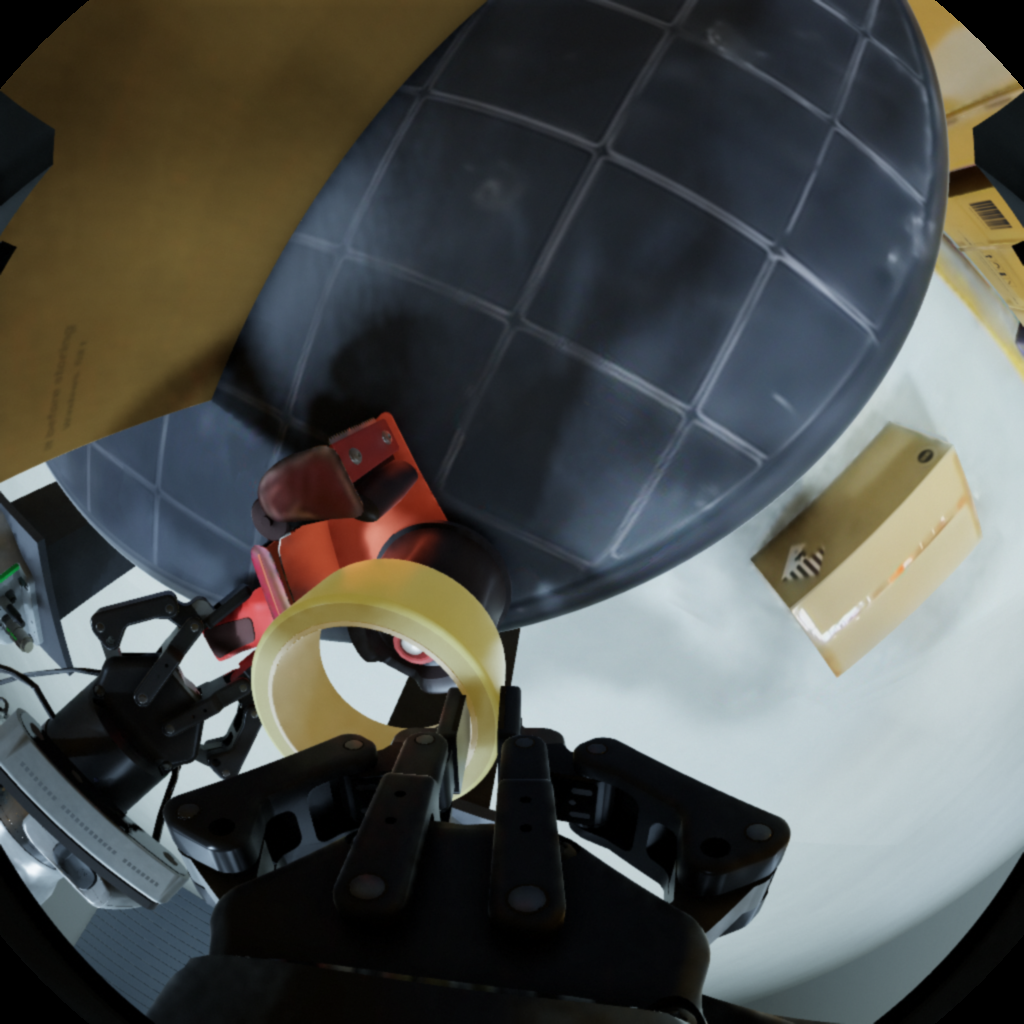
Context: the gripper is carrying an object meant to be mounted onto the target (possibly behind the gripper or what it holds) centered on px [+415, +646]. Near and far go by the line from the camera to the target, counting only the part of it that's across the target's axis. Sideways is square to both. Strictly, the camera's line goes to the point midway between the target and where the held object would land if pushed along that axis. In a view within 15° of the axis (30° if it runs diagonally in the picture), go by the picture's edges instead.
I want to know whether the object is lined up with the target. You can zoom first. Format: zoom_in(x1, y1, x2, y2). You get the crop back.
zoom_in(270, 450, 580, 760)
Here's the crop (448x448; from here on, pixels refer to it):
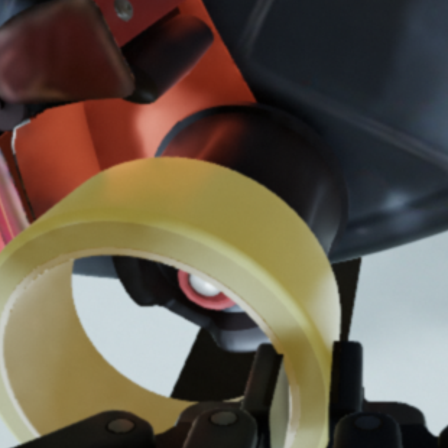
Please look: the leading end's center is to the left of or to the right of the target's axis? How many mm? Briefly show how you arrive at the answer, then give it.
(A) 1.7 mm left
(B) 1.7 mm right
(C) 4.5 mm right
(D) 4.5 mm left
Leading end at (183, 304), target at (209, 284)
Gap along the axis ≈ 11.6 mm
Pushed straight on, it lands at (195, 283)
Its miss has a component of 13.8 px to the left
Scale that way ≈ 3.06 px/mm
Offset = 13.8 / 3.06 = 4.5 mm
Answer: D
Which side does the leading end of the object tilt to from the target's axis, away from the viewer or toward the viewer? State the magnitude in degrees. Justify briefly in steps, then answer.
If it were straight, the object would be seen about 45° from end-on
It's seen about 32° from end-on
Its rear end leans 45 - 32 = 13° toward the viewer, so its leading end points away from the viewer
Answer: away, 13°
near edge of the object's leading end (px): (247, 175)
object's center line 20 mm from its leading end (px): (167, 336)
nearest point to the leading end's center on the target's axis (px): (199, 306)
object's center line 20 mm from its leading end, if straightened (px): (162, 346)
